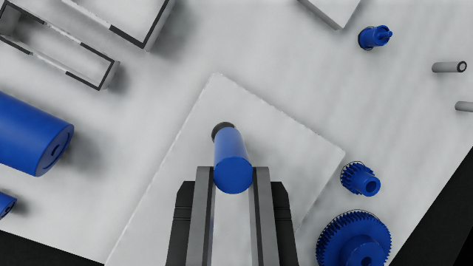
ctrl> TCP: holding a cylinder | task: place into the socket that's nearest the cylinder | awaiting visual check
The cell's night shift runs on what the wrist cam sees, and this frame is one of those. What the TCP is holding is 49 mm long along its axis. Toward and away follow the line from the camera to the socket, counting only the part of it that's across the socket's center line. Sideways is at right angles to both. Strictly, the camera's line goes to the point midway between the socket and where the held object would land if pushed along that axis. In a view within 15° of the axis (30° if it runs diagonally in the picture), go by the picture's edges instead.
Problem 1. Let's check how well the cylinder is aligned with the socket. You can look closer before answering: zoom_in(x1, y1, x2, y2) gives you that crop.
zoom_in(190, 90, 290, 190)
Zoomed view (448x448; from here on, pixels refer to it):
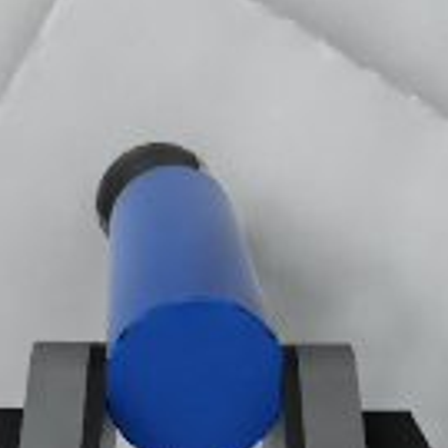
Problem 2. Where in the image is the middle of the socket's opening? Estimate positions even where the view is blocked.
[158, 203]
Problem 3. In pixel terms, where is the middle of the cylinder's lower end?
[172, 224]
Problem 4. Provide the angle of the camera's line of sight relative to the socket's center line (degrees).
16
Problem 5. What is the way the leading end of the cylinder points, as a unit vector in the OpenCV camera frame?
[-0.07, -0.25, 0.96]
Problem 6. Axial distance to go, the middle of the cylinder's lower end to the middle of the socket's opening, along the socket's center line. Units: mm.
12.1 mm
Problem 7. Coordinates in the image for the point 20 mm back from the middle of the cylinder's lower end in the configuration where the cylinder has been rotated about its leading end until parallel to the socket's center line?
[200, 269]
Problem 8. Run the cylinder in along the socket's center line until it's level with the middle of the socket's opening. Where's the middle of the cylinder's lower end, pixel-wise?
[159, 203]
